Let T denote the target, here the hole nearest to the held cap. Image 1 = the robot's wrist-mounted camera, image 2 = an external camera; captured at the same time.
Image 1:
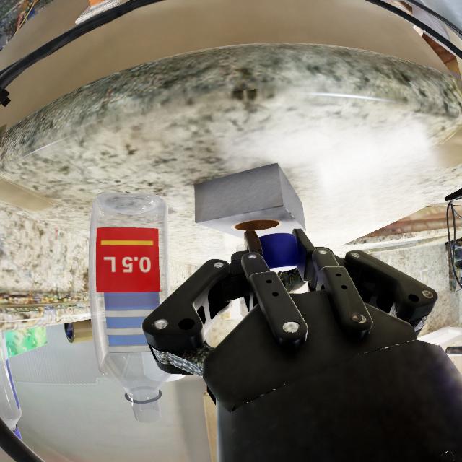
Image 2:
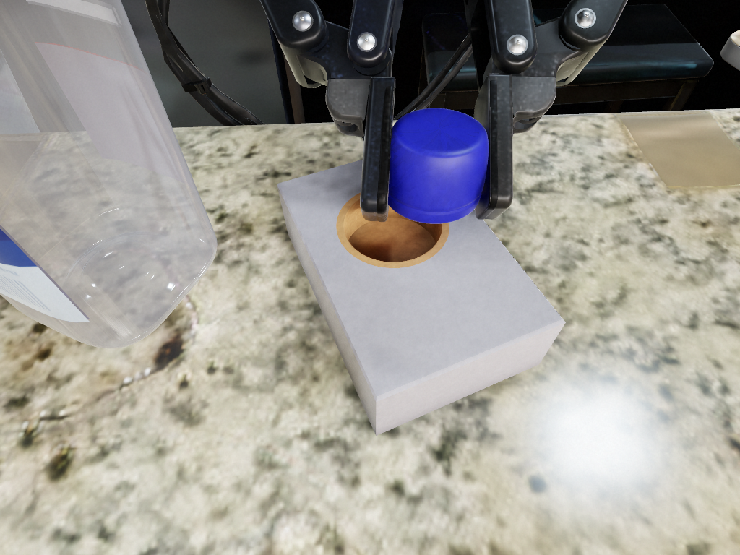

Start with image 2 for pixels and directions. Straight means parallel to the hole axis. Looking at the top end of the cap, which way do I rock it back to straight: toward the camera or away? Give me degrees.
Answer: Toward the camera, 4.4°
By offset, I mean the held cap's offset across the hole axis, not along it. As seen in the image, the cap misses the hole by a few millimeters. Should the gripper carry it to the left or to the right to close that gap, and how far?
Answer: To the left, 11 mm
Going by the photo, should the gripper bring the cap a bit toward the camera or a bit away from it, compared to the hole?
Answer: A bit toward the camera, 4 mm.
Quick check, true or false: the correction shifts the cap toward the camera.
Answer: True
